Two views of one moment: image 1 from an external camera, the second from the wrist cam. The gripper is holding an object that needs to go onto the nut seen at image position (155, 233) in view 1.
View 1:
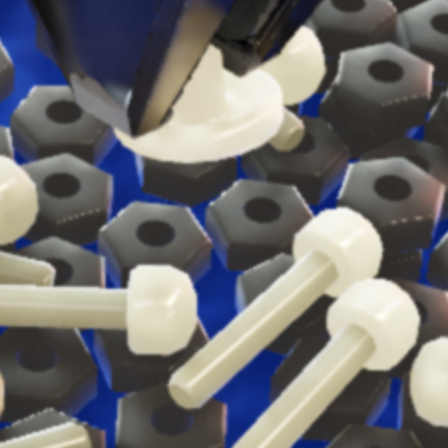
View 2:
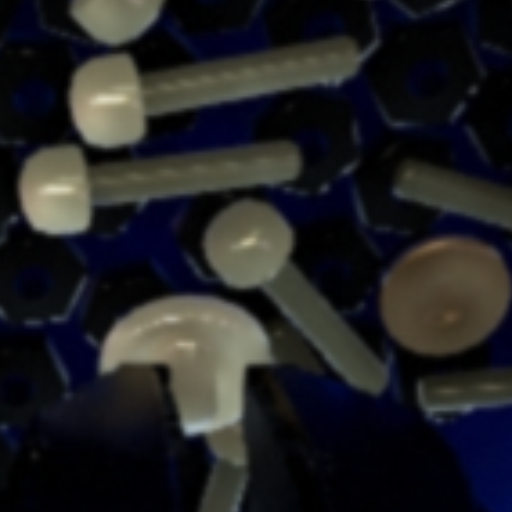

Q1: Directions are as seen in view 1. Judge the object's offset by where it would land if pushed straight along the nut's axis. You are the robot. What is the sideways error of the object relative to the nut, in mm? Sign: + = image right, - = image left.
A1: +2.6 mm
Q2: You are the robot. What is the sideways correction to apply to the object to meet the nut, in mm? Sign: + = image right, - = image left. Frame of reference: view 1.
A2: -2.6 mm
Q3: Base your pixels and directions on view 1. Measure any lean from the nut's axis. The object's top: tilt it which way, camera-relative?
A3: Toward the camera.
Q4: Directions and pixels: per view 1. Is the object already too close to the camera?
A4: Yes
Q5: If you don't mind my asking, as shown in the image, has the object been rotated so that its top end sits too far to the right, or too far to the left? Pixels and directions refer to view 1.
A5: Its top end sits 8° too far to the left.
